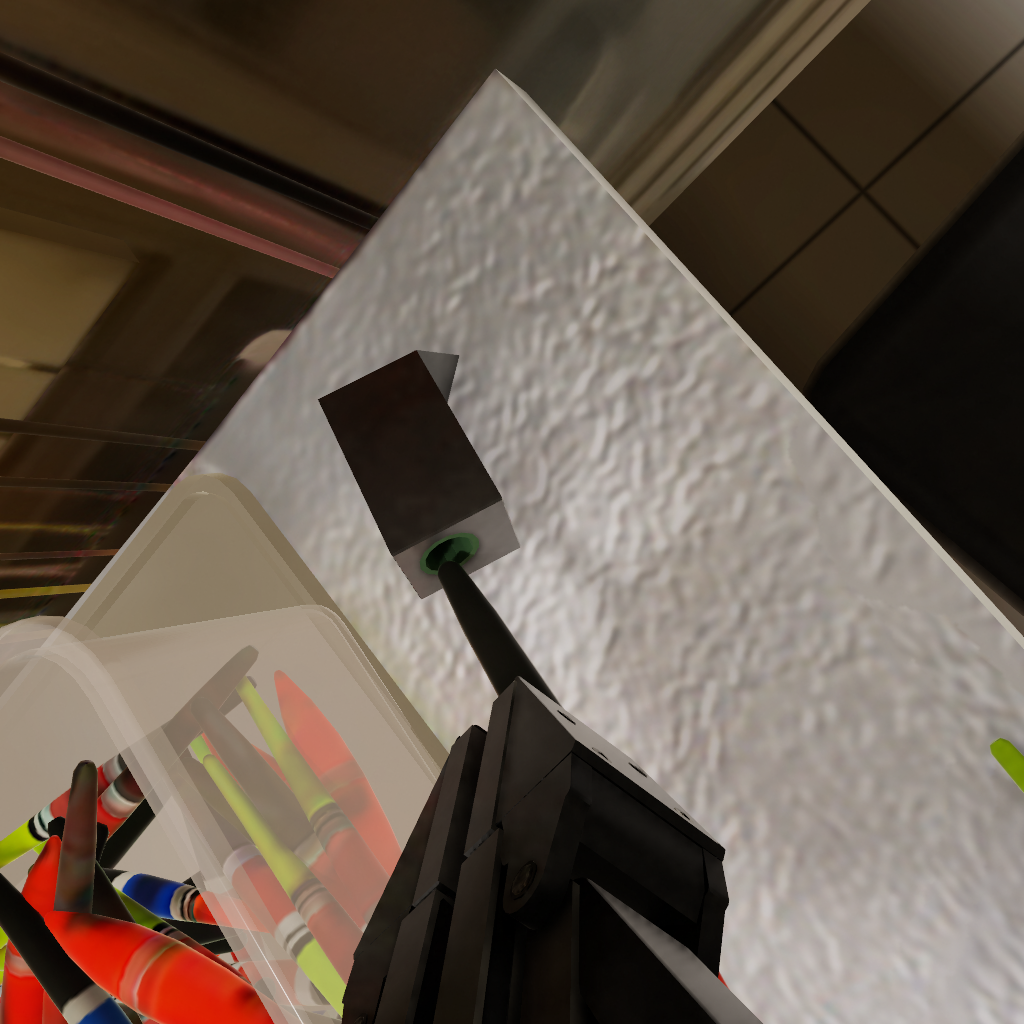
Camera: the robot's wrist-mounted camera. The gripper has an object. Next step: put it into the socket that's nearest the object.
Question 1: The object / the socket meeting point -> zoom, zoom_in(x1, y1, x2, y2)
zoom_in(360, 510, 570, 720)
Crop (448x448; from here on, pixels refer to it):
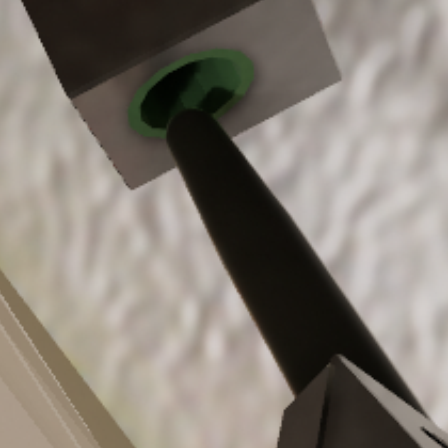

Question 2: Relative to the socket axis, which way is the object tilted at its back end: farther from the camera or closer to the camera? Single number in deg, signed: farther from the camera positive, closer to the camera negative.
0

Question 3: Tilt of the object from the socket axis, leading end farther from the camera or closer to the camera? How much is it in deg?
0 deg

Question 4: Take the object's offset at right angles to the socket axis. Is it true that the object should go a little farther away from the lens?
No

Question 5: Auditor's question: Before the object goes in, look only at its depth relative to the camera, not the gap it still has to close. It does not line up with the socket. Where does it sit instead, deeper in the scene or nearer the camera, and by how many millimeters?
Deeper in the scene, 2.2 mm

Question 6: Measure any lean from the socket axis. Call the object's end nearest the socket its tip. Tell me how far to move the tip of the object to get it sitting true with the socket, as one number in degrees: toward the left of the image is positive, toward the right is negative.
-4°

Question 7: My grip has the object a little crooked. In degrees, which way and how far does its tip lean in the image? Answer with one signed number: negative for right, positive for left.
4°
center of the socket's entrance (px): [191, 94]
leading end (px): [183, 119]
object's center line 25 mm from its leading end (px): [308, 321]
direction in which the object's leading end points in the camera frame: [-0.49, -0.70, 0.52]

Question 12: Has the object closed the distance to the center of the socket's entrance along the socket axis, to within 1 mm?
yes
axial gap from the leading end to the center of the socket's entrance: 0.8 mm
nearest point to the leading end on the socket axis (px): [194, 100]
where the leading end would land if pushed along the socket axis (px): [180, 113]
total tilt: 4 deg
